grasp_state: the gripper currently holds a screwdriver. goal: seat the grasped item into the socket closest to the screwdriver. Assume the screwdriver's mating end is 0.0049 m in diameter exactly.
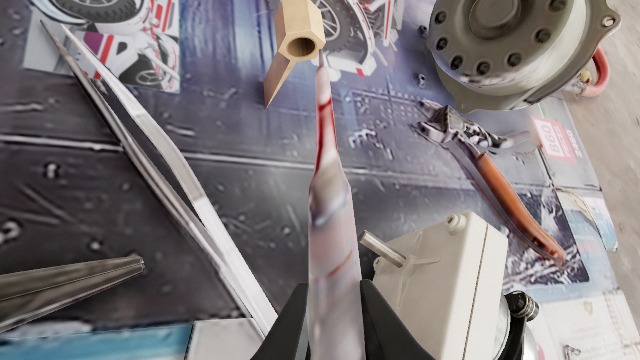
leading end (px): [320, 49]
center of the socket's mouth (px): [301, 47]
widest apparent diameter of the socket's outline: 27 px
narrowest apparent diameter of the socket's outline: 19 px
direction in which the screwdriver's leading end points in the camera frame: [-0.05, -0.90, 0.43]
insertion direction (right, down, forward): [-0.12, -0.92, 0.36]
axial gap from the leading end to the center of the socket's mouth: 2.2 mm
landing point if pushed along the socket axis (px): [319, 45]
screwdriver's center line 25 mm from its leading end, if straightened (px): [329, 105]
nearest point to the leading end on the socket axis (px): [302, 51]
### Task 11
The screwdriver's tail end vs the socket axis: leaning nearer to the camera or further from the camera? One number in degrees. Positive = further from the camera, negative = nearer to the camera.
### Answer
-4
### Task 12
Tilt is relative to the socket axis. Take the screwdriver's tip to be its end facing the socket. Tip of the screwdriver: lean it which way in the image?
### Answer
Left
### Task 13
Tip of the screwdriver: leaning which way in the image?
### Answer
Right
